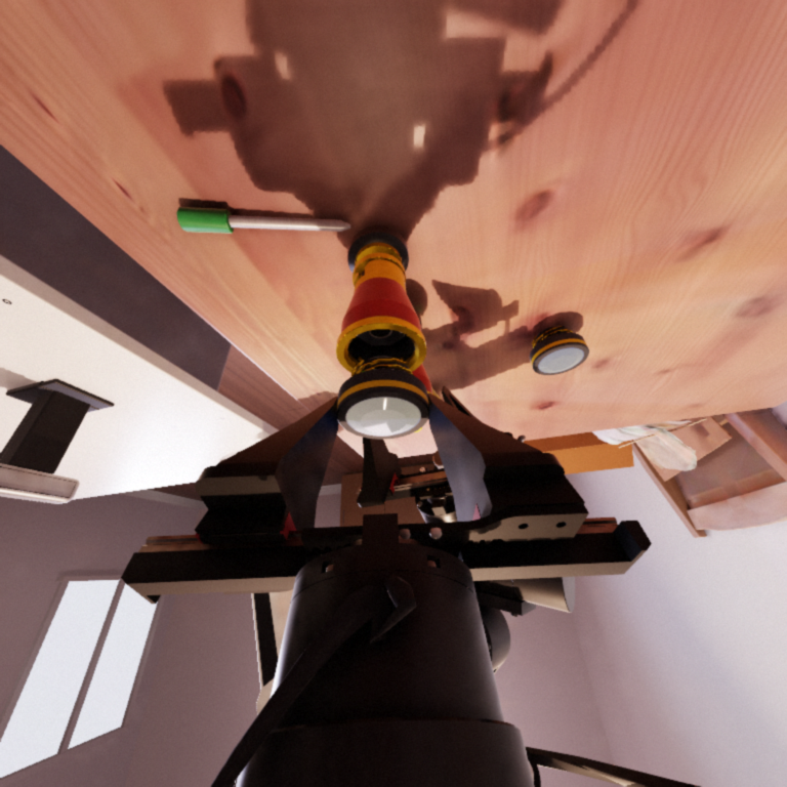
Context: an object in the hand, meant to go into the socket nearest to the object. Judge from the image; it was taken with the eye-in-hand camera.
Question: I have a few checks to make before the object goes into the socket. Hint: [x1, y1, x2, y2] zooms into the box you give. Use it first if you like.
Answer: [280, 300, 440, 460]
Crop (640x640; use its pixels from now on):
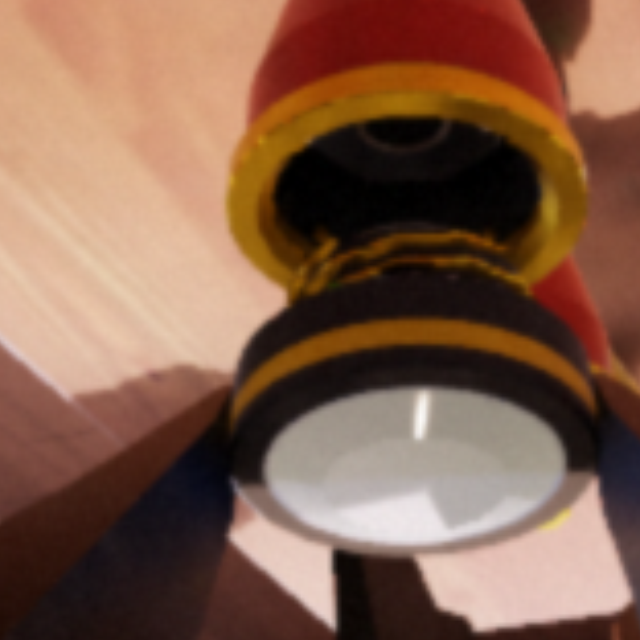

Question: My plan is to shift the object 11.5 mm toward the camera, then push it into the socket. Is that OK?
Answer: Not yet. Tilt the object's rear end 5° away from the camera, pivoting on its leading end. Then make that move, and push it straight in.
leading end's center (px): (411, 281)
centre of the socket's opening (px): (408, 220)
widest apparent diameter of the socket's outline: 291 px
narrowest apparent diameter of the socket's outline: 182 px
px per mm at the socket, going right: 6.7
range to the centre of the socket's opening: 18.2 cm
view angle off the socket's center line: 52°
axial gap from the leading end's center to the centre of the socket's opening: 3.2 mm
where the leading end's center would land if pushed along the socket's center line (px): (410, 265)
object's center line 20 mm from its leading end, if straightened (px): (414, 391)
